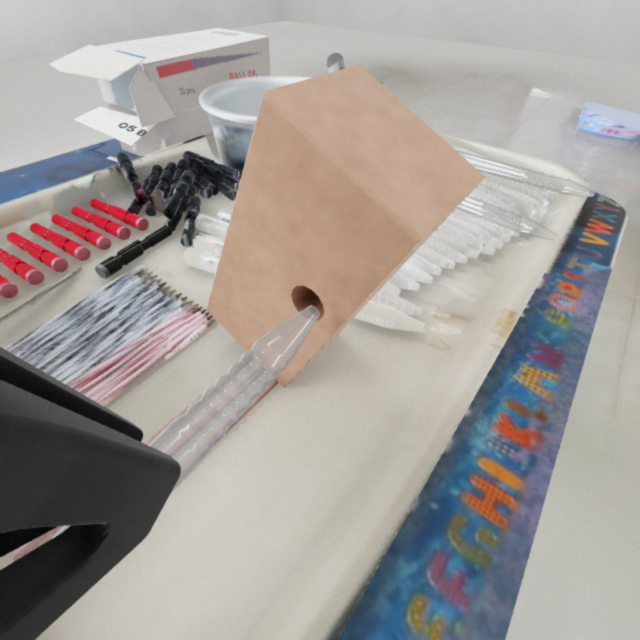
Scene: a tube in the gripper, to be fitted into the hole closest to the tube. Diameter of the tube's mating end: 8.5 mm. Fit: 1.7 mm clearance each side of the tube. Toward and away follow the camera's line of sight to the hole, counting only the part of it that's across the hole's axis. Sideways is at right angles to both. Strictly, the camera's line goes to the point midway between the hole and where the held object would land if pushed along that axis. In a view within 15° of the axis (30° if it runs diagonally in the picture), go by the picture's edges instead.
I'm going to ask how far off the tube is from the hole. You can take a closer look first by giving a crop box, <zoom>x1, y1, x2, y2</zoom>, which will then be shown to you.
<zoom>230, 240, 380, 390</zoom>
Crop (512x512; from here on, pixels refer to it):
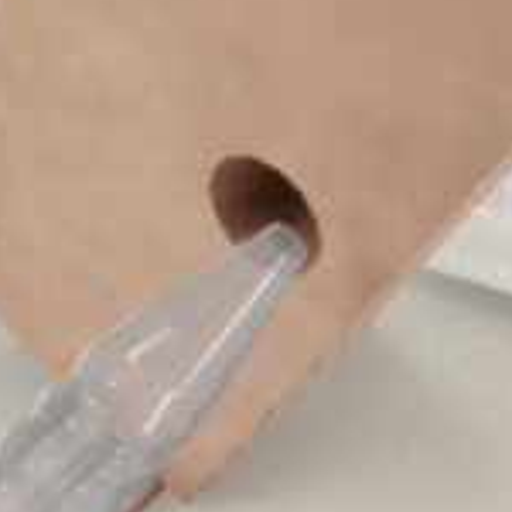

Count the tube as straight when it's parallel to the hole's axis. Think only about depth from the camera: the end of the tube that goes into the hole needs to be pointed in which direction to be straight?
Away from the camera

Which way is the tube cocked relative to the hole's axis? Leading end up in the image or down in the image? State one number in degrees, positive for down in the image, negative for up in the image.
-4

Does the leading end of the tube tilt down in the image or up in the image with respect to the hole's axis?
Up

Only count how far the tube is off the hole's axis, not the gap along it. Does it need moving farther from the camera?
Yes.

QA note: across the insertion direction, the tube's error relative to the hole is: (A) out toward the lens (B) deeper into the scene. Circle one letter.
A
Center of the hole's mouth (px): (264, 217)
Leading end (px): (287, 241)
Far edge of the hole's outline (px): (234, 244)
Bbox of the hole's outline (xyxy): [210, 156, 321, 276]
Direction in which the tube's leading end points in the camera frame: [0.58, -0.62, 0.53]

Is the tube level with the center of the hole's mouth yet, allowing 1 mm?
No
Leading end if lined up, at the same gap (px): (227, 248)
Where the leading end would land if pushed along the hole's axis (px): (324, 209)
